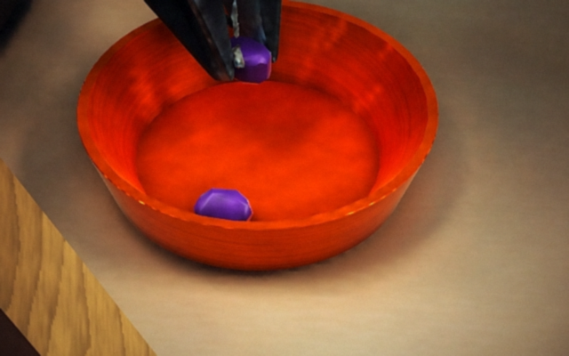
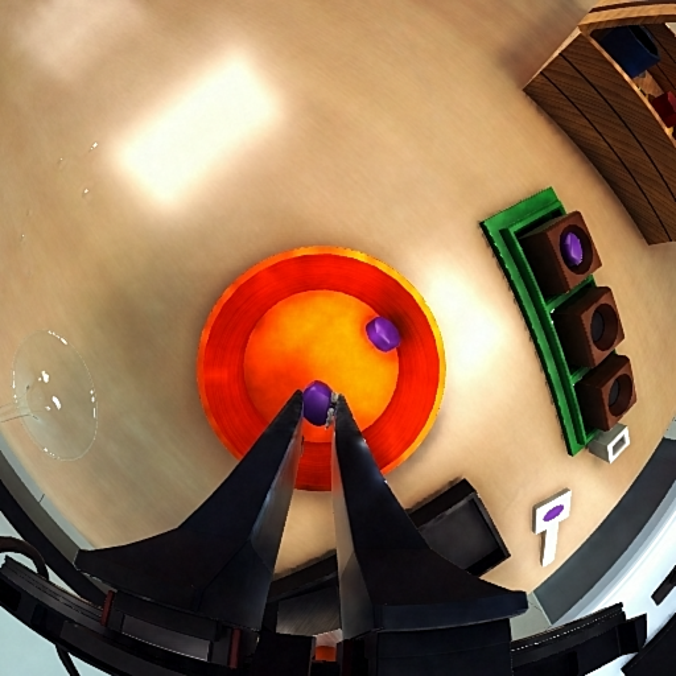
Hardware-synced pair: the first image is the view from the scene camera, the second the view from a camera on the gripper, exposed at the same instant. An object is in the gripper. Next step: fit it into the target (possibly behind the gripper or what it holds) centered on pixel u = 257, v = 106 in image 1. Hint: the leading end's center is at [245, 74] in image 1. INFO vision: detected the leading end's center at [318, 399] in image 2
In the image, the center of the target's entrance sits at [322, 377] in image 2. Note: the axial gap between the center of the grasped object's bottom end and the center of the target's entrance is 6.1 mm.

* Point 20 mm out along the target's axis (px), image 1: [258, 46]
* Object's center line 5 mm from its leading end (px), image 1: [246, 58]
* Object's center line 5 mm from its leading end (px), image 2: [317, 403]
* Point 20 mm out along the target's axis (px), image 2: [323, 390]
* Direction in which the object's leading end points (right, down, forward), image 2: [0.01, -0.11, 0.99]
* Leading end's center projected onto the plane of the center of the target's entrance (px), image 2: [318, 395]
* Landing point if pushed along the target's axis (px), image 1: [245, 92]
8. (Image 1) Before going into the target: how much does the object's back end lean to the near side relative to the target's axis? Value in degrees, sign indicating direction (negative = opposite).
-4.4
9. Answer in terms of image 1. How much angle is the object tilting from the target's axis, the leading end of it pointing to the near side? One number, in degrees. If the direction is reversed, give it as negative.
4.4
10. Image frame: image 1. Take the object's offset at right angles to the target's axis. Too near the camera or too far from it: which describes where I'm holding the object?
Too far from it.
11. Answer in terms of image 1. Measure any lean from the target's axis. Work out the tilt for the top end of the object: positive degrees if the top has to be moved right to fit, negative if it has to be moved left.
-2.0°
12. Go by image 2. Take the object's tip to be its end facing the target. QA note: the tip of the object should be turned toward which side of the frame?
Left
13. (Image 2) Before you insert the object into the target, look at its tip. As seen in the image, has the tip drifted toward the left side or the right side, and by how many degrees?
The right side, 4.4 degrees
